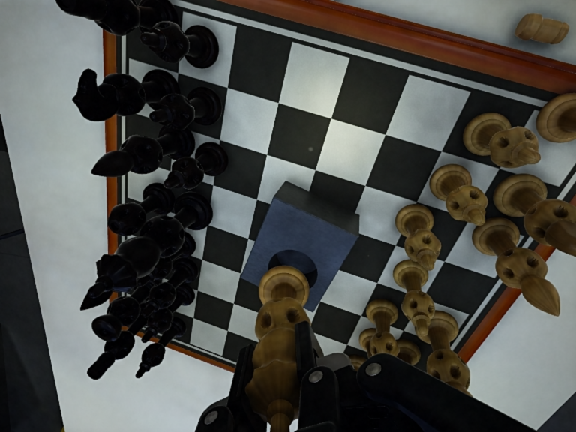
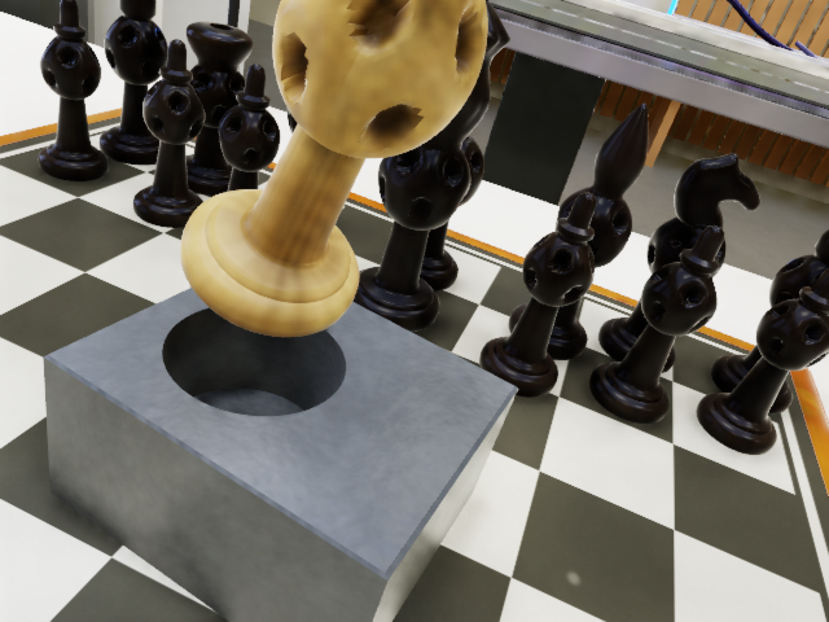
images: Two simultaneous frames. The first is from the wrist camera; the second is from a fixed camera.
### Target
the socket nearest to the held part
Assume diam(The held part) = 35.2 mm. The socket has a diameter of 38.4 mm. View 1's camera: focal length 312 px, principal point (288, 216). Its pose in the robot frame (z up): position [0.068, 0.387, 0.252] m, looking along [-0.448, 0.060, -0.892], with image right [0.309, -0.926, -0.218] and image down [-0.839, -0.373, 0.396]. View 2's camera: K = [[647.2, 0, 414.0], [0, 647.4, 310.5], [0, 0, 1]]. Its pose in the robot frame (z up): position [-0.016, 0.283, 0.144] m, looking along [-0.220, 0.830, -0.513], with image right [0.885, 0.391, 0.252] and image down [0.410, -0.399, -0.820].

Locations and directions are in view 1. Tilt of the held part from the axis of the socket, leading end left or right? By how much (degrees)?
8° left
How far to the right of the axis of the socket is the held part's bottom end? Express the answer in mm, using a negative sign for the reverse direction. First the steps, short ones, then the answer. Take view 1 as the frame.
Leading end at (284, 288), socket at (292, 271)
Gap along the axis ≈ 20.0 mm
Pushed straight in, it lands at (290, 272)
Its miss has a component of 2.0 px left
Scale that way ≈ 1.32 px/mm
Offset = 2.0 / 1.32 = 1.5 mm
=> -1.5
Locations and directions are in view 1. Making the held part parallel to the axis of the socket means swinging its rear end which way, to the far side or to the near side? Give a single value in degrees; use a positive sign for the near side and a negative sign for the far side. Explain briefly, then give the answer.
Leading end at (284, 288)
50 mm back along its center line: (283, 326)
If it were straight, that would be at (263, 341)
The difference has a component of 18.5 px to the near side
At about 1.32 px/mm, that's 18.5 / 1.32 = 14.0 mm
Its rear end leans asin(14.0 / 50) = 16° that way, so its leading end points to the far side
=> -16
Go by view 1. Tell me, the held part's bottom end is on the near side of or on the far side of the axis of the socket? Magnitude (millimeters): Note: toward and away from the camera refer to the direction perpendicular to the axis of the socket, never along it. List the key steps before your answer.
View 1: leading end at (284, 288), socket at (292, 271)
View 2: leading end at (269, 269), socket at (258, 354)
Let g be the gap along the axis, d the offset away from view 1's camera, and s the offset to the right in view 1
s ≈ -1.5 mm
In view 1 it looks 12.8 mm out along the axis: 0.58 g + 0.81 d = 12.8
In view 2 it looks -0.5 mm across the axis (right is positive): -0.88 d - 0.47 s = -0.5
Solving: g = 20.2 mm, d = 1.4 mm
=> 1.4 mm to the far side
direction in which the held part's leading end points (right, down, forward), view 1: [0.00, -0.19, 0.98]
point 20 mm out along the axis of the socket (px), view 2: (270, 275)
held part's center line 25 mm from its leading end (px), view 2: (310, 177)
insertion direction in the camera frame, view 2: [-0.25, 0.82, 0.51]
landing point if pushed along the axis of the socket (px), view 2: (256, 348)
